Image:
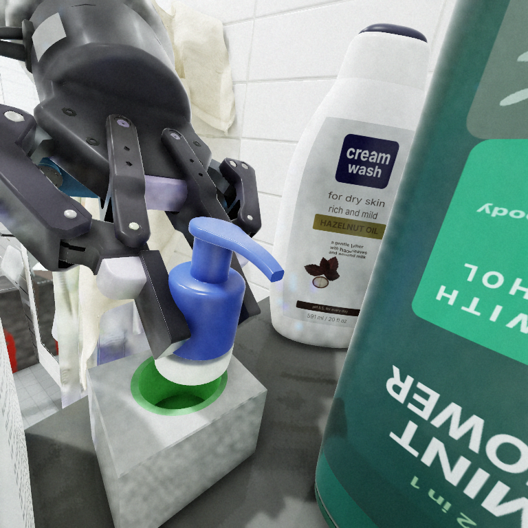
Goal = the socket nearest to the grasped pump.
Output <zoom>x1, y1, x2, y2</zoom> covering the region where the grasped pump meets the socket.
<zoom>60, 130, 350, 420</zoom>
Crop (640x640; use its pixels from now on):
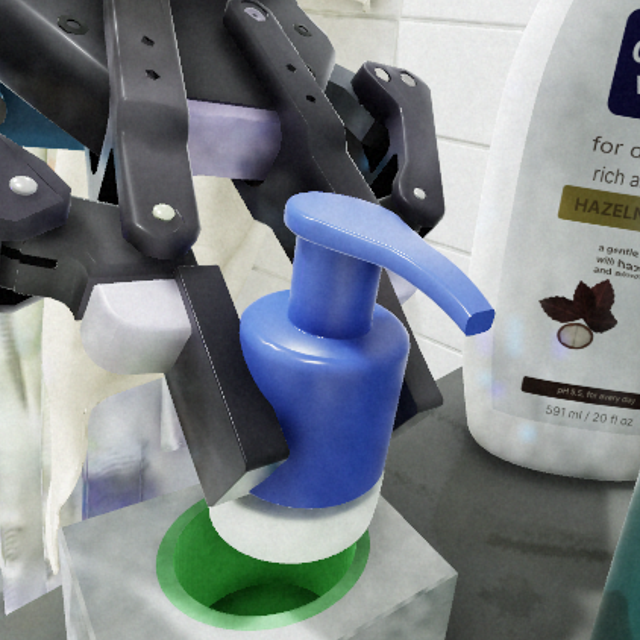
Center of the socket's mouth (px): (269, 542)
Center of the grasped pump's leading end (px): (295, 499)
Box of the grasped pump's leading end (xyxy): [208, 448, 373, 563]
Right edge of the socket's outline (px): (355, 538)
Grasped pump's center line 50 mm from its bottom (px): (330, 278)
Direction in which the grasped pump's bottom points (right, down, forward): [-0.23, 0.90, 0.37]
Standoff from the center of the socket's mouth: 6 mm
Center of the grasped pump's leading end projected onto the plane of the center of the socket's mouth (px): (293, 524)
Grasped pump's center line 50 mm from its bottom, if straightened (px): (312, 270)
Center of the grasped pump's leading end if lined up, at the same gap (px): (270, 516)
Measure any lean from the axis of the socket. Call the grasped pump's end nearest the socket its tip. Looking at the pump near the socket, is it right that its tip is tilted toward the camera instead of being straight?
No
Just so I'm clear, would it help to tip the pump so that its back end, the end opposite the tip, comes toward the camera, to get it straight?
No
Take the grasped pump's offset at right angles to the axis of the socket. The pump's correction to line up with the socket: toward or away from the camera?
Toward
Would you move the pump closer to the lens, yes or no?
Yes
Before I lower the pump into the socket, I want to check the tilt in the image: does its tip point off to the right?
No
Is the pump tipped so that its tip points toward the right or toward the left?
Its tip points toward the left.
